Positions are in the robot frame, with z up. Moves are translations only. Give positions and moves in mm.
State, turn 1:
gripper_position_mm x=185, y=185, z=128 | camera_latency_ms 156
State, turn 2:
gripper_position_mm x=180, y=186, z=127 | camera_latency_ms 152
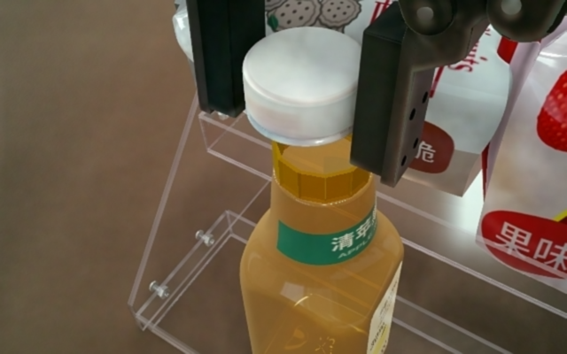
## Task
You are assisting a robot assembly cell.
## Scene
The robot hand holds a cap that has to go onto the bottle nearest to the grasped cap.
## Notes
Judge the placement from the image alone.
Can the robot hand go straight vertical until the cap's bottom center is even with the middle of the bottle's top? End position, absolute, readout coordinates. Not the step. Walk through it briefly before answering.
Now at x=180, y=186, z=127
Move by x=0, y=0, z=-8
x: 180 + 0 = 180
y: 186 + 0 = 186
z: 127 - 8 = 119
So: x=180, y=186, z=119
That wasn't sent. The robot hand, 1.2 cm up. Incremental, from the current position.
x=0, y=0, z=12
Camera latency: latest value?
152 ms
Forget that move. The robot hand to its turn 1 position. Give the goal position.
x=185, y=185, z=128
